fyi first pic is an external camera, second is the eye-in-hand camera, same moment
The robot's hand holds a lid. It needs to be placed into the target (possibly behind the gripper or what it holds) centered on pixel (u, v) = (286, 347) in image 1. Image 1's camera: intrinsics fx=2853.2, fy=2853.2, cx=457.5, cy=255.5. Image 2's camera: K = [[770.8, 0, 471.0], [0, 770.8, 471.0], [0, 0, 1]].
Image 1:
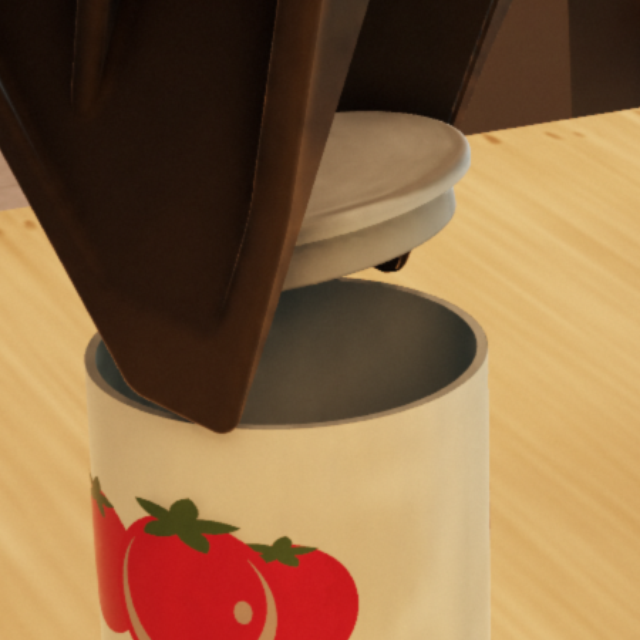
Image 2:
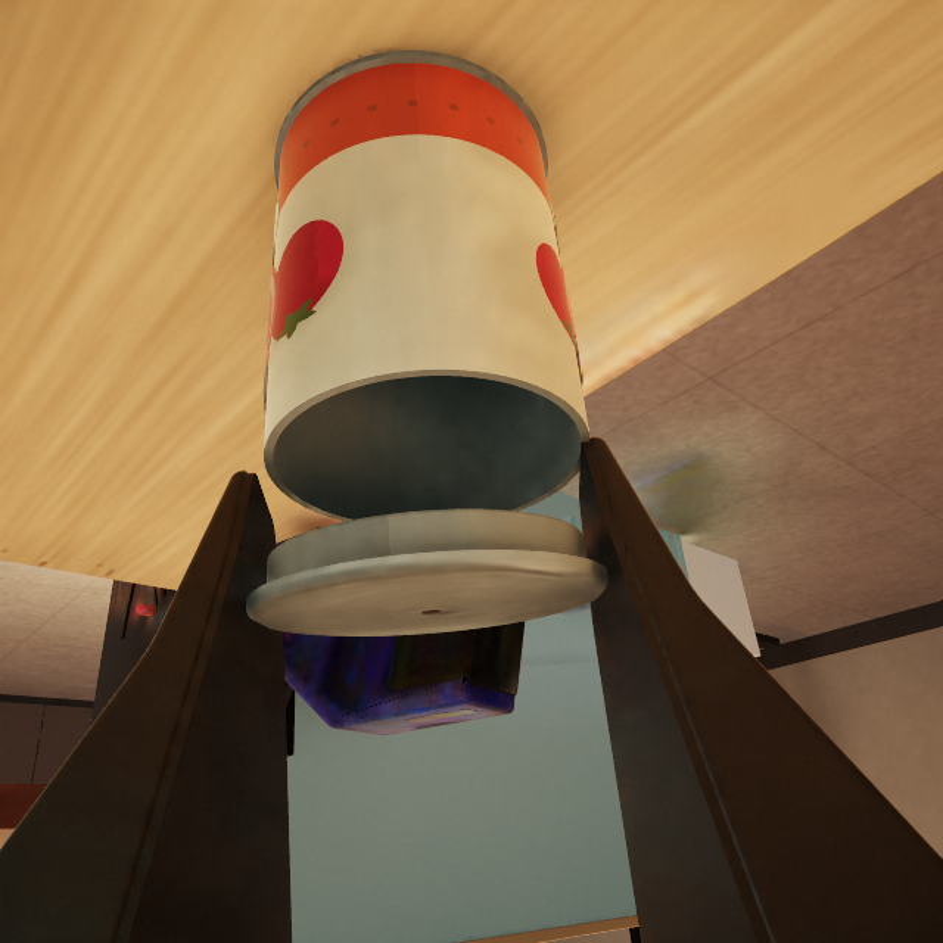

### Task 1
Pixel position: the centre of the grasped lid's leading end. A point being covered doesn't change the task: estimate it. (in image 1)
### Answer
(269, 235)

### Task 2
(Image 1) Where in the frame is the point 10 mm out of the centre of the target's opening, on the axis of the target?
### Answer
(283, 262)

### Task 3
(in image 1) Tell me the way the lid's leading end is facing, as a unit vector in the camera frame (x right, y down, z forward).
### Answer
[0.15, 0.94, 0.31]

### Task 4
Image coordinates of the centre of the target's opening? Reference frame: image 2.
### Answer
(429, 463)

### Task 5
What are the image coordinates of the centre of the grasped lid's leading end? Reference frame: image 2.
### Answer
(427, 554)

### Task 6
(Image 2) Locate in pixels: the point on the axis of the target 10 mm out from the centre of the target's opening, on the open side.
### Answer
(433, 530)

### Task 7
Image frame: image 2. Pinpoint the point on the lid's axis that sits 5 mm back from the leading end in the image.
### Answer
(430, 592)

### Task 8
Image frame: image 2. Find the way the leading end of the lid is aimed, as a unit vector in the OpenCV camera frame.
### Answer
[-0.09, -0.94, 0.33]

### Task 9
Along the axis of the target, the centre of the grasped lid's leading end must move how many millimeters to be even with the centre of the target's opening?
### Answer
12.5 mm

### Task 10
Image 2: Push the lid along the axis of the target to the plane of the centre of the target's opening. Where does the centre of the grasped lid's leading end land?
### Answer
(423, 471)

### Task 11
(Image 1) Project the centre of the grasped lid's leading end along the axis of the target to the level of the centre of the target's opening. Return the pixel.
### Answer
(273, 341)

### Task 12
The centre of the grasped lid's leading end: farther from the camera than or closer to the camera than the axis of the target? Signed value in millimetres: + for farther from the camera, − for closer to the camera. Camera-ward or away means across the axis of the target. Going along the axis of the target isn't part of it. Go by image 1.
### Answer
1.9

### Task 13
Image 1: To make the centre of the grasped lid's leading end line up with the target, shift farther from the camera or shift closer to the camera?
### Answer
closer

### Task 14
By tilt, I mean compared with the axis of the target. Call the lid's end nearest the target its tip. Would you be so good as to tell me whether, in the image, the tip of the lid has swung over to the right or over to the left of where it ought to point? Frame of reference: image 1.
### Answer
It has swung 8° over to the right.

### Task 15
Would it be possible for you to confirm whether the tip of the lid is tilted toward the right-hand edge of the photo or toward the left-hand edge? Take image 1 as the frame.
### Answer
It is tilted toward the right-hand edge.

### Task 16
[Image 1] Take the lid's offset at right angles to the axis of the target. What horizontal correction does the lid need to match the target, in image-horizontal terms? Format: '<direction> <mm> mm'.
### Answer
right 1.5 mm

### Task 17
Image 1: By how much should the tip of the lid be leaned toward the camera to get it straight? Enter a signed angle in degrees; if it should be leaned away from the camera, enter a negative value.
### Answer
-3°

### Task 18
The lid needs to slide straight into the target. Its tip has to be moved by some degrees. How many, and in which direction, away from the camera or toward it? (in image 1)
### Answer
3 degrees, away from the camera.

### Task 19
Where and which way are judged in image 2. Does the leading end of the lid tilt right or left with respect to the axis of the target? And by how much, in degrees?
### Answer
1° left

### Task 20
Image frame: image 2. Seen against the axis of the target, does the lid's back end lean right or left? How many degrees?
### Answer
1° right

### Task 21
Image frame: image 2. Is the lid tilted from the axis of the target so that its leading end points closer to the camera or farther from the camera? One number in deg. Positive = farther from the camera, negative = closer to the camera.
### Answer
-8

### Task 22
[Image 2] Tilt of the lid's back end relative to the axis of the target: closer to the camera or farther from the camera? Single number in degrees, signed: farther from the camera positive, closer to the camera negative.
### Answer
8

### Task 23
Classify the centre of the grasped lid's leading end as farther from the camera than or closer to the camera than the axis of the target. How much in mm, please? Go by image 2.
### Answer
2.2 mm farther

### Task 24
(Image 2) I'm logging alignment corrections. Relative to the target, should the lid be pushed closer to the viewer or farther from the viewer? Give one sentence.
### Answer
It should be pushed closer to the viewer.
